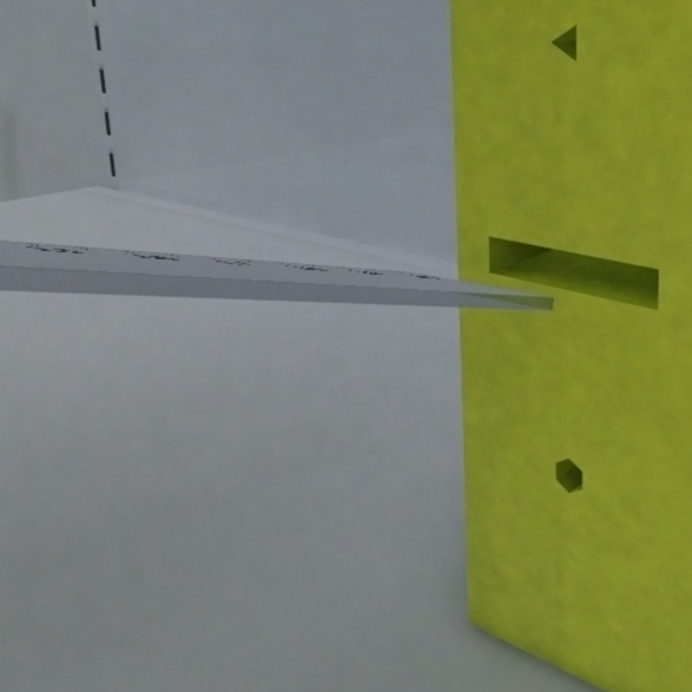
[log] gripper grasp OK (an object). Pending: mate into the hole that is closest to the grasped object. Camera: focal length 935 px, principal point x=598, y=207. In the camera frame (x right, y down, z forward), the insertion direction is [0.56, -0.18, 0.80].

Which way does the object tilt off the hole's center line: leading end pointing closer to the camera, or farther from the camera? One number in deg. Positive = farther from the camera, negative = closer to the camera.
6

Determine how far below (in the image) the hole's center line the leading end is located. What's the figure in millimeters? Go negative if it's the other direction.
-2.2

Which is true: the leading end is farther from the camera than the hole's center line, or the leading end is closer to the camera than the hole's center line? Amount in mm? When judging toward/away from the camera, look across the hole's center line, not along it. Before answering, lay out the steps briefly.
Leading end at x=478, y=290, hole at x=568, y=271
Gap along the axis ≈ 15.6 mm
Pushed straight in, it lands at x=546, y=264
Its miss has a component of 18.6 px farther from the camera
Scale that way ≈ 4.98 px/mm
Offset = 18.6 / 4.98 = 3.7 mm
Answer: 3.7 mm farther

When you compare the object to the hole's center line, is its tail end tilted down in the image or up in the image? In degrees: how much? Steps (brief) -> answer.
Leading end at x=478, y=290
50 mm back along its center line: x=139, y=270
If it were straight, that would be at x=140, y=419
The difference has a component of 138.8 px up in the image
At about 10.15 px/mm, that's 138.8 / 10.15 = 13.7 mm
Its tail end leans asin(13.7 / 50) = 16° that way, so its leading end points down in the image
Answer: 16 deg up

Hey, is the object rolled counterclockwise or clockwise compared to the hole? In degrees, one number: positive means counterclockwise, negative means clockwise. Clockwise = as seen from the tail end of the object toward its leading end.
3

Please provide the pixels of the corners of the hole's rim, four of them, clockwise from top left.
x=488, y=236, x=659, y=269, x=658, y=310, x=489, y=272

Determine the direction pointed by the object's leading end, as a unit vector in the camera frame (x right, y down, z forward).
[0.56, 0.11, 0.82]

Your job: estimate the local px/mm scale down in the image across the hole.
6.6
